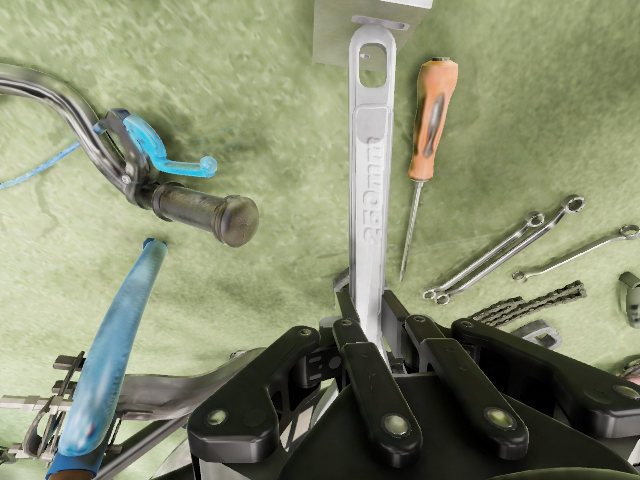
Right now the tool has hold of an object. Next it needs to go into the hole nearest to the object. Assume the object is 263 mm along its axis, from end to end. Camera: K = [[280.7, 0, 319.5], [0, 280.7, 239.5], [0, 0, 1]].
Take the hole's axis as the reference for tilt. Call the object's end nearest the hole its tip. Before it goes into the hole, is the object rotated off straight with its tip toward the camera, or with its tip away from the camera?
It's rotated with its tip away from the camera.
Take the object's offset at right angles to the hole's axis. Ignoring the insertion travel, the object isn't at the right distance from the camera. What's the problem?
It's too close to the camera.
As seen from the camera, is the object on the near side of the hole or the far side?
near
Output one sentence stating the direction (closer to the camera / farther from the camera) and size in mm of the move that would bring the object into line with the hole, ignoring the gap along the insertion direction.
Move it 6.4 mm farther from the camera.
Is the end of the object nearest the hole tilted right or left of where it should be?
left
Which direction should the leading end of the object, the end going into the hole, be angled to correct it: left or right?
right
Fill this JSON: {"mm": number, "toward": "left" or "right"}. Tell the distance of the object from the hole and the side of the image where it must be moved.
{"mm": 3.9, "toward": "right"}
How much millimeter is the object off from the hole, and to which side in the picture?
3.9 mm to the left
